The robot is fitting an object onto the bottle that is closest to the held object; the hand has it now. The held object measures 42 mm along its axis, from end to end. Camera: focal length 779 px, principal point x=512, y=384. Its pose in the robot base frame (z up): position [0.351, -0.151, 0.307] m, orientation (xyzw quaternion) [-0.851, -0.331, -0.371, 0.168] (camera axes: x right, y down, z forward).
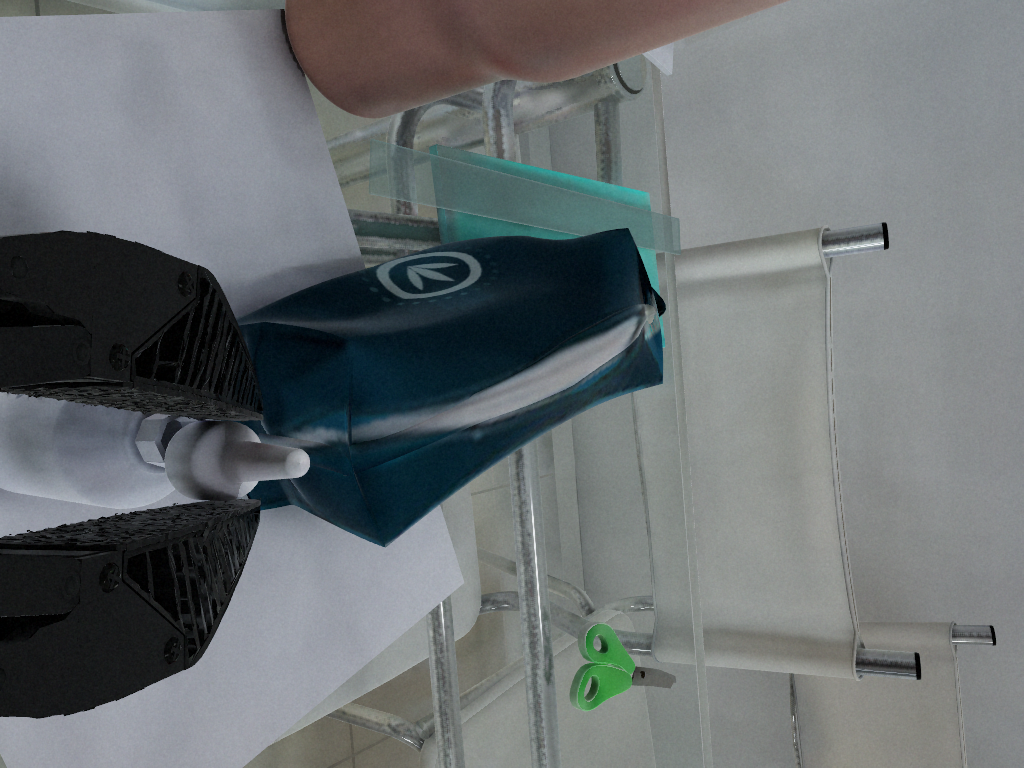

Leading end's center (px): x=201, y=459
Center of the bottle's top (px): x=184, y=439
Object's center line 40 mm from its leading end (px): x=293, y=463
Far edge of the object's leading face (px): x=237, y=460
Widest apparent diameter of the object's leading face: 80 px
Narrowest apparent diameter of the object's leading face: 74 px
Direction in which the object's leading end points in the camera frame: [-0.75, 0.05, 0.66]
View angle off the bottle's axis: 25 degrees
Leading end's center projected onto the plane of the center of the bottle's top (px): x=194, y=459

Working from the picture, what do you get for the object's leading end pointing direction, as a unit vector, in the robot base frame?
[-0.01, -0.02, -1.00]

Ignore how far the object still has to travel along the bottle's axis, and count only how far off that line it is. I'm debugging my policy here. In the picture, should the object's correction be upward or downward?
Upward

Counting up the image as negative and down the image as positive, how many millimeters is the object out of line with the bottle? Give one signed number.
+5 mm

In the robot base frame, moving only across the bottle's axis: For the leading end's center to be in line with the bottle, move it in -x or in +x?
-x

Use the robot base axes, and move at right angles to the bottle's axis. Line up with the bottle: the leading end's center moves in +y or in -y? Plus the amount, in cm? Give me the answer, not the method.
+y, 0.2 cm

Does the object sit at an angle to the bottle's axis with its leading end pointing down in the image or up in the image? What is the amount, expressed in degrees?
0 degrees

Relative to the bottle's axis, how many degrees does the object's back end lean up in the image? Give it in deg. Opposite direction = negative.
0

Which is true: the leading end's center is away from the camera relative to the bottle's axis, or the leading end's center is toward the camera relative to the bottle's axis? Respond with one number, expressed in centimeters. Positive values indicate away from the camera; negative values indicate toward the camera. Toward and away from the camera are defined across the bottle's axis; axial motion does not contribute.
0.3

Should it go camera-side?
Yes.
